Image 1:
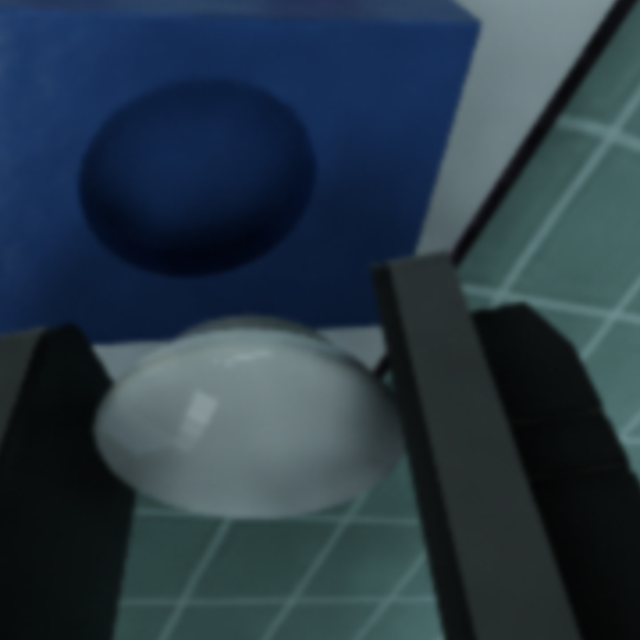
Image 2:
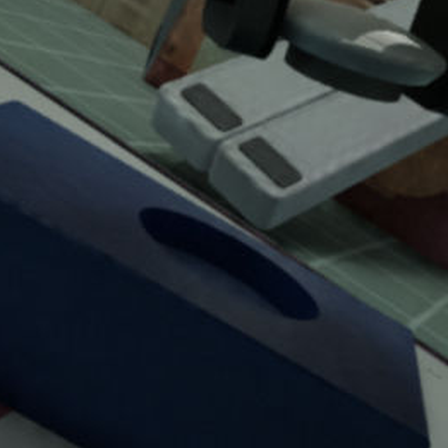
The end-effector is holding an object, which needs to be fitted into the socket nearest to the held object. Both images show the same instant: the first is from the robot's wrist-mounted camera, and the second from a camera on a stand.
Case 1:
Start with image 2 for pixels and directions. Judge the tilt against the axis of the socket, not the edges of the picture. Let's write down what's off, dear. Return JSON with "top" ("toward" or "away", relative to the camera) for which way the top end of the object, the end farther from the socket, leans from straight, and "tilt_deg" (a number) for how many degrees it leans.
{"top": "toward", "tilt_deg": 7}
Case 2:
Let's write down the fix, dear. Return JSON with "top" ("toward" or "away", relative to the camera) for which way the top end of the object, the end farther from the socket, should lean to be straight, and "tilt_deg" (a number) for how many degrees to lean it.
{"top": "away", "tilt_deg": 7}
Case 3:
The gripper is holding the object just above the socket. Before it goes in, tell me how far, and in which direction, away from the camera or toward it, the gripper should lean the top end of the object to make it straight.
7 degrees, away from the camera
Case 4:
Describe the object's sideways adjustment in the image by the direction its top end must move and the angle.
Right, 11°
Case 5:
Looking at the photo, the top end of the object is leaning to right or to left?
left
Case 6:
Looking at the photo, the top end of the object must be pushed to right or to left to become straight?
right
